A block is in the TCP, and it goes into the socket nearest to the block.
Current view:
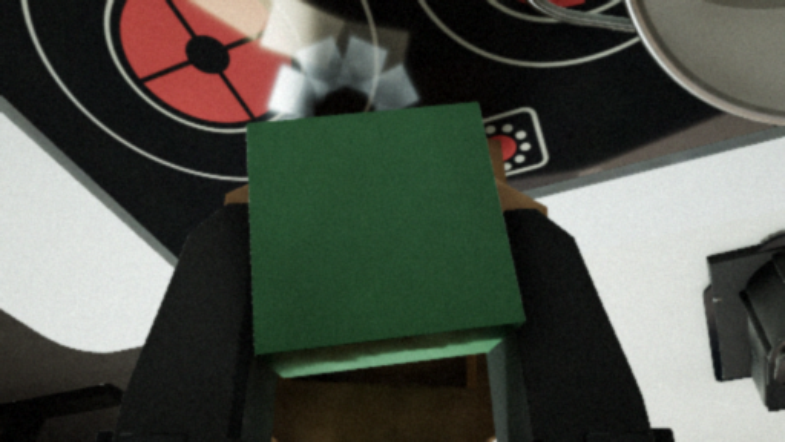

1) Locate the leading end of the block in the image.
(376, 267)
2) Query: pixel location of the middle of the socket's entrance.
(382, 290)
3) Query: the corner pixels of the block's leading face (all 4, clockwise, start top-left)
(271, 190), (458, 171), (492, 351), (282, 378)
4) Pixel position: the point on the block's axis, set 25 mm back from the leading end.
(377, 218)
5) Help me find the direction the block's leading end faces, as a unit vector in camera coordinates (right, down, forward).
[-0.03, 0.37, 0.93]
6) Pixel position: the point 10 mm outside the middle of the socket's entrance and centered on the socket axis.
(381, 277)
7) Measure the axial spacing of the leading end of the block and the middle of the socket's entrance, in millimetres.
16.2 mm
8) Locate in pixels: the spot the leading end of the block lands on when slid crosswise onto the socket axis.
(381, 268)
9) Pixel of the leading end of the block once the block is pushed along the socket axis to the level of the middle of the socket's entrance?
(378, 289)
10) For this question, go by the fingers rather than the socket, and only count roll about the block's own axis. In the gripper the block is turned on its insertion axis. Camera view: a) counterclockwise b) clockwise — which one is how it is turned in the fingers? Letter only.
a
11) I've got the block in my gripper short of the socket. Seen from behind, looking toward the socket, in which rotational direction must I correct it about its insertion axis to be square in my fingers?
Clockwise
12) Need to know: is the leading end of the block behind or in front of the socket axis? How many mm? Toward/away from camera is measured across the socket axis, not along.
Behind, 0.2 mm
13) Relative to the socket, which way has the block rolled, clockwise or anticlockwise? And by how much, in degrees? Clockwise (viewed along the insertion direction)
Anticlockwise, 9.6°
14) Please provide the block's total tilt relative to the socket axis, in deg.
1.1°
